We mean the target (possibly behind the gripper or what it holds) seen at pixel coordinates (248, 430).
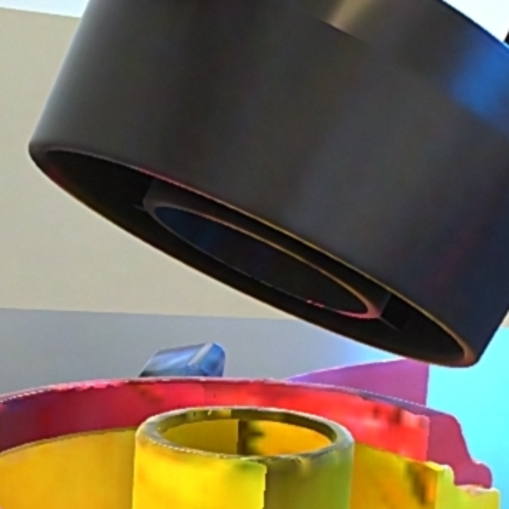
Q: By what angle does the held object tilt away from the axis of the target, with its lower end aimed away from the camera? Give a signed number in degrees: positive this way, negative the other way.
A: -18
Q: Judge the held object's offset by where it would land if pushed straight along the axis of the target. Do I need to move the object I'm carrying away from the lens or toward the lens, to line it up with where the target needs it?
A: I need to move it away from the lens.
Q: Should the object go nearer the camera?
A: No
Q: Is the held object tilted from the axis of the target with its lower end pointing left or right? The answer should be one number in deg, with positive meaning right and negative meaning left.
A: -22
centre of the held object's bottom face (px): [260, 267]
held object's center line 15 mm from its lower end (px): [330, 129]
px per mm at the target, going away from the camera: 2.8
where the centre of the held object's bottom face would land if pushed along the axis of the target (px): [249, 433]
